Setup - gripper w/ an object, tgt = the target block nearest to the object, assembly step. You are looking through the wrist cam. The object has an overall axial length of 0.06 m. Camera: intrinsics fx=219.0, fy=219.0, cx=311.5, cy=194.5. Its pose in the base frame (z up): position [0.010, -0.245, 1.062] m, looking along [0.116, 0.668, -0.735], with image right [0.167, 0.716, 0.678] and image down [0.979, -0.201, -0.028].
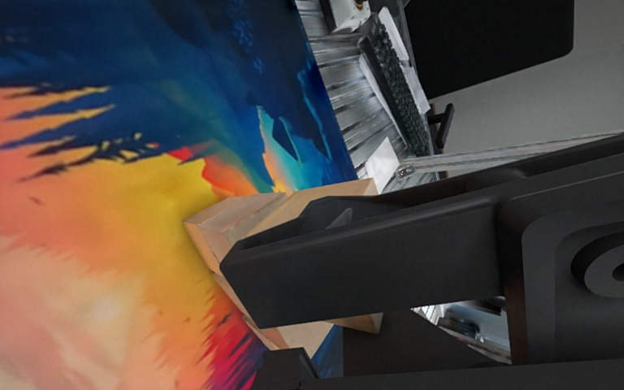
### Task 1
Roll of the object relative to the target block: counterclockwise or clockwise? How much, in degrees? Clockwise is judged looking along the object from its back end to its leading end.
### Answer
counterclockwise, 1°
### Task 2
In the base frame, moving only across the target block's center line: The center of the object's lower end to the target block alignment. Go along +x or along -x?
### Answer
+x
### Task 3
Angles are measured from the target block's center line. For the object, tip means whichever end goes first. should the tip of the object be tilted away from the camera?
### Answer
yes
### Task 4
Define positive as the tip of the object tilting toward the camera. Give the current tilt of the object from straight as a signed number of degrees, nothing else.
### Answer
10
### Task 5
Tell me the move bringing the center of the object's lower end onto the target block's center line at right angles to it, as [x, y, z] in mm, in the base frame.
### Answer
[1.5, 1.9, 0.0]
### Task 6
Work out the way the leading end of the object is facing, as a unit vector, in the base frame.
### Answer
[0.06, -0.24, -0.97]
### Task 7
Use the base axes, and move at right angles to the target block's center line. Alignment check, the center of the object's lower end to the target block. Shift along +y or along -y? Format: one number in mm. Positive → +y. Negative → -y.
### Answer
2
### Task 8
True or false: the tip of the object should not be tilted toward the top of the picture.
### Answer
False
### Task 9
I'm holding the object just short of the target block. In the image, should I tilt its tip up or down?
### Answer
Up
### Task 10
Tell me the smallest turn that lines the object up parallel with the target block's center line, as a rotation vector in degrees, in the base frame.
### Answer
[14, 3, 0]
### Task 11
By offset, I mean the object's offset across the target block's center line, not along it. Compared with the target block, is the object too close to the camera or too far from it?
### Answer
Too close
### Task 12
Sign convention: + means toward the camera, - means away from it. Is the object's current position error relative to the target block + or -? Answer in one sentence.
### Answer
The error is +.
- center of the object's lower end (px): (290, 247)
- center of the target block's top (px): (274, 243)
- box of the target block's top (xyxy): [221, 191, 313, 301]
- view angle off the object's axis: 49°
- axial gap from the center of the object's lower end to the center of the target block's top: 22 mm
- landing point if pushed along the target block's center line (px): (272, 242)
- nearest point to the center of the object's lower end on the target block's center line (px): (292, 248)
